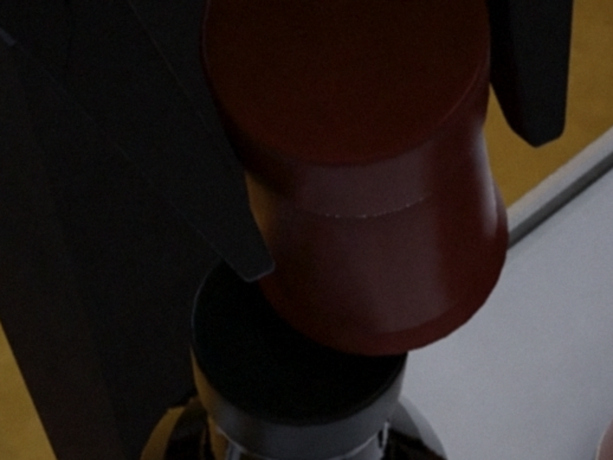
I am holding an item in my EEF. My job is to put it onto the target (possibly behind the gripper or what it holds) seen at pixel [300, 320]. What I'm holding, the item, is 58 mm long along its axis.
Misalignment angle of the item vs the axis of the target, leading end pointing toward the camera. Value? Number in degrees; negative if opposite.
-7
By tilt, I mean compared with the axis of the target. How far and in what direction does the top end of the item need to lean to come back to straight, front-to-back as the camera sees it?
7° away from the camera
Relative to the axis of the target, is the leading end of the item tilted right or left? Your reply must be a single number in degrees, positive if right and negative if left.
7
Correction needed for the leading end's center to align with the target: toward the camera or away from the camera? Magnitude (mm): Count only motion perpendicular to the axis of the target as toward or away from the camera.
toward, 12.2 mm
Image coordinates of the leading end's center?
(377, 232)
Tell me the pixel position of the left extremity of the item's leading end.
(248, 226)
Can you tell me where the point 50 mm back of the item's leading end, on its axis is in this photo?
(350, 68)
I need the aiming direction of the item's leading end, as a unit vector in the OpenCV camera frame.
[0.07, 0.23, 0.97]
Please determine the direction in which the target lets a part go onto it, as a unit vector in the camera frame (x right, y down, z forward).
[-0.06, 0.34, 0.94]
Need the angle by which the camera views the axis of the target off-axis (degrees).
25°
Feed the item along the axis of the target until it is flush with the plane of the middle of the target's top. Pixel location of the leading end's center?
(374, 255)
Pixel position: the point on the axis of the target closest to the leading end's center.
(301, 299)
